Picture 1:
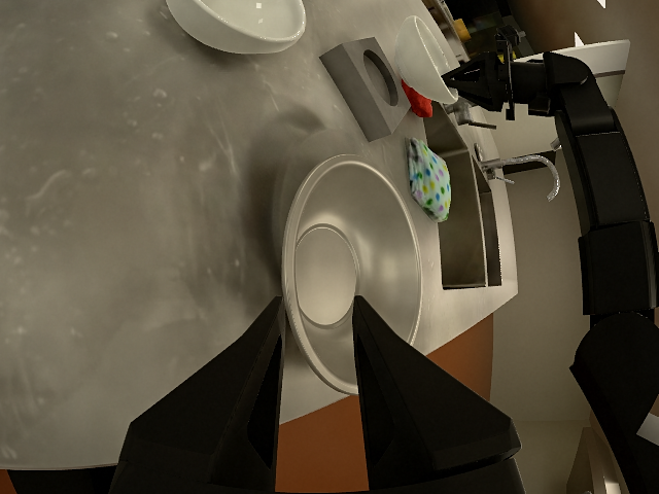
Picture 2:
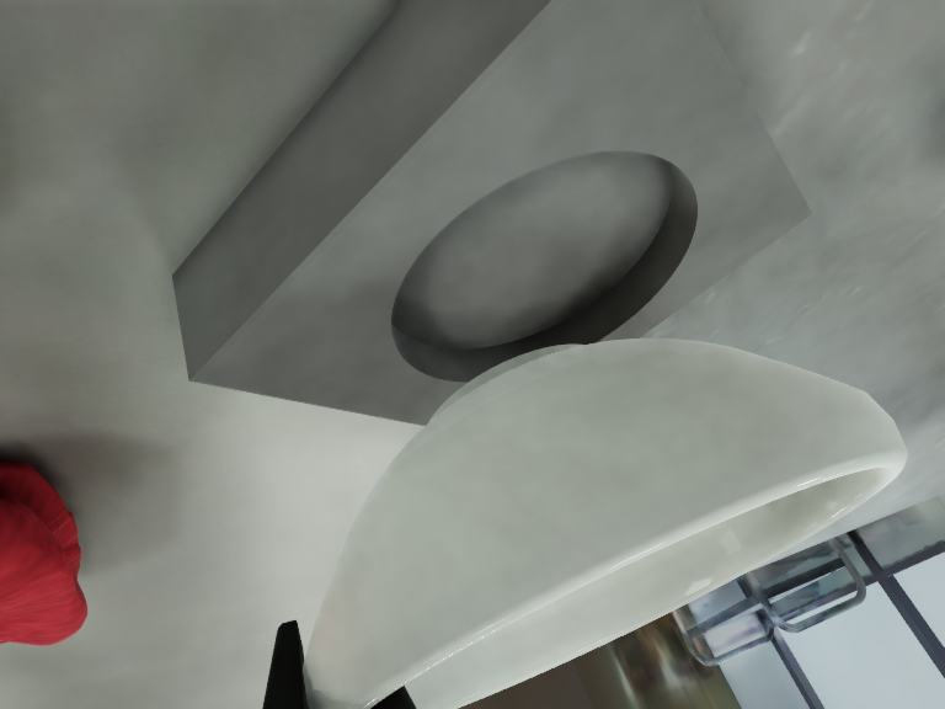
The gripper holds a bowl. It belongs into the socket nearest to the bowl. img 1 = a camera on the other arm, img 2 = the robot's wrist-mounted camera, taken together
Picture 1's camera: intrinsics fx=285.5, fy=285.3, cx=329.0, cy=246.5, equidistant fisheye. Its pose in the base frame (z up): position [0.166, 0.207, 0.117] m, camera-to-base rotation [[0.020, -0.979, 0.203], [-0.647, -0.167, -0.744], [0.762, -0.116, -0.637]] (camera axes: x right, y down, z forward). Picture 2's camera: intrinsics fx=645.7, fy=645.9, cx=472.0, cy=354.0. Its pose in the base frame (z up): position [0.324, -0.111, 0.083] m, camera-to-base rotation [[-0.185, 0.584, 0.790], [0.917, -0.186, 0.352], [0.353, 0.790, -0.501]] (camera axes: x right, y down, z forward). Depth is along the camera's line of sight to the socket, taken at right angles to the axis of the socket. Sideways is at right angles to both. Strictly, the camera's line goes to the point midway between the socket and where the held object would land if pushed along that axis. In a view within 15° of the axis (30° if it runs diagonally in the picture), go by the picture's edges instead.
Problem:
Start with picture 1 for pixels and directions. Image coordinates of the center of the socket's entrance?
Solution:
(382, 77)
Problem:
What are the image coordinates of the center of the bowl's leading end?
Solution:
(403, 71)
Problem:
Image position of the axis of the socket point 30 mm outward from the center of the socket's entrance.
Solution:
(402, 68)
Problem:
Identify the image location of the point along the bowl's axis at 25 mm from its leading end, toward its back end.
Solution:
(420, 64)
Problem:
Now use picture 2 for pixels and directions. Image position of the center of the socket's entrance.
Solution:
(548, 286)
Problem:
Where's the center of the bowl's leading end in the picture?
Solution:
(517, 406)
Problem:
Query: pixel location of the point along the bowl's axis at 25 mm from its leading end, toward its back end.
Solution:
(564, 499)
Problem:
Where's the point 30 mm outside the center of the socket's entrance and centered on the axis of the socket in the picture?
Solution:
(601, 382)
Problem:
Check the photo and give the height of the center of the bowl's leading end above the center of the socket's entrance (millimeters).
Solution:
25 mm
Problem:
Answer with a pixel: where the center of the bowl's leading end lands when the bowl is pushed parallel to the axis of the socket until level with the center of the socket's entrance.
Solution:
(481, 328)
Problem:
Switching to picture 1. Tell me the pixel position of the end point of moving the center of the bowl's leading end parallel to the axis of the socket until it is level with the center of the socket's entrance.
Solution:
(387, 77)
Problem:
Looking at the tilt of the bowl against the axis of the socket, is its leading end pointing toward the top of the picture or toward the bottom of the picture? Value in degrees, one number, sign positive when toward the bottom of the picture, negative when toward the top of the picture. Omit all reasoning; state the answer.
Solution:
1
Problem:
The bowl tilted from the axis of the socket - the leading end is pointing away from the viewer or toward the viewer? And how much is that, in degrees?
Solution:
away, 1 deg
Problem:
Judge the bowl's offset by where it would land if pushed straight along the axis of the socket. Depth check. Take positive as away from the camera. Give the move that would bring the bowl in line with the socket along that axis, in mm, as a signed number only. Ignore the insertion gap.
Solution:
-20
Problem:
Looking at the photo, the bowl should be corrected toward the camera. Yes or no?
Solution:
Yes
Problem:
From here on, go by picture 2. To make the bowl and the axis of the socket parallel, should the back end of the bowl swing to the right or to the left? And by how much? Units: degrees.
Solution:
left, 1 deg
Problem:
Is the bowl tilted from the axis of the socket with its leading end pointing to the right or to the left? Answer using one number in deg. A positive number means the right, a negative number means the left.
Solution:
-1
